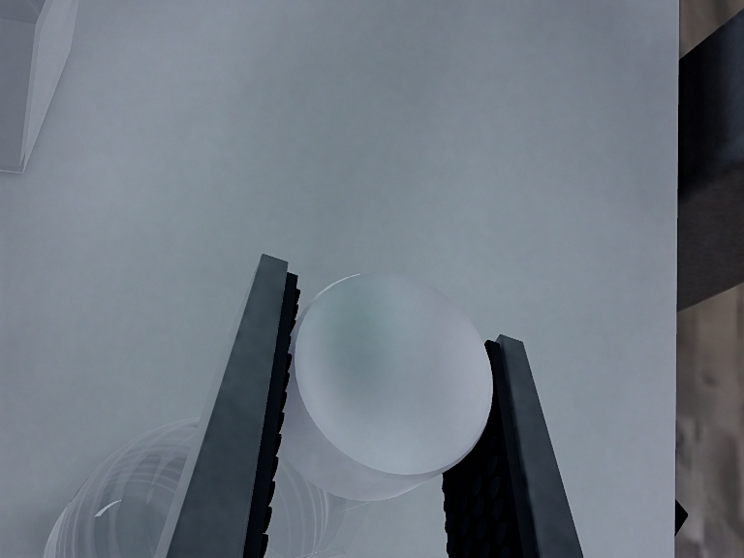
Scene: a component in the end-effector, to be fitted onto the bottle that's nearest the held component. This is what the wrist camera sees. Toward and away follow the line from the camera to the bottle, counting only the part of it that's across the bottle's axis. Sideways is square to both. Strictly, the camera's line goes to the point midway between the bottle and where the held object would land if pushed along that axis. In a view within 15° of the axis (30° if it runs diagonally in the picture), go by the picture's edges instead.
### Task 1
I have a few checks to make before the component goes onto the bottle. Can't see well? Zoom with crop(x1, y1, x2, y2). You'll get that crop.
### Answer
crop(180, 148, 590, 558)
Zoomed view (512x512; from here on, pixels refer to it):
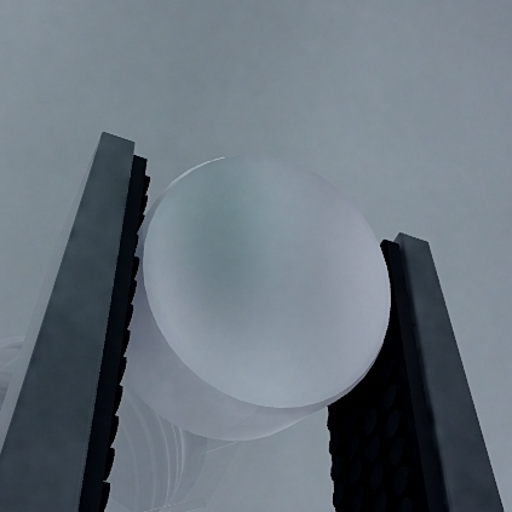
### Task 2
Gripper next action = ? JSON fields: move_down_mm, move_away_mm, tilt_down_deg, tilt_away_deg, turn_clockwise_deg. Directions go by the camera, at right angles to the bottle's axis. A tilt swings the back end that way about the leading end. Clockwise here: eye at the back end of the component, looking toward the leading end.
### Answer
{"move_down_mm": 7.6, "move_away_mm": -10.8, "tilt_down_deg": 5, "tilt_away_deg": 2, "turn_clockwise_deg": 0}
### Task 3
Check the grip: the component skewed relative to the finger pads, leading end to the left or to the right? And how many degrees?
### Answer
0 degrees
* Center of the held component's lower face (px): (221, 319)
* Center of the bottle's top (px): (149, 421)
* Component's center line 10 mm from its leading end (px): (247, 296)
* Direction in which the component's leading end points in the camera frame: [-0.34, 0.42, 0.84]
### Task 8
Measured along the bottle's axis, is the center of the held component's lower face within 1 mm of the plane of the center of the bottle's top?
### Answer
No
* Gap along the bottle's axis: 13 mm
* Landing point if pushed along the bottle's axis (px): (187, 340)
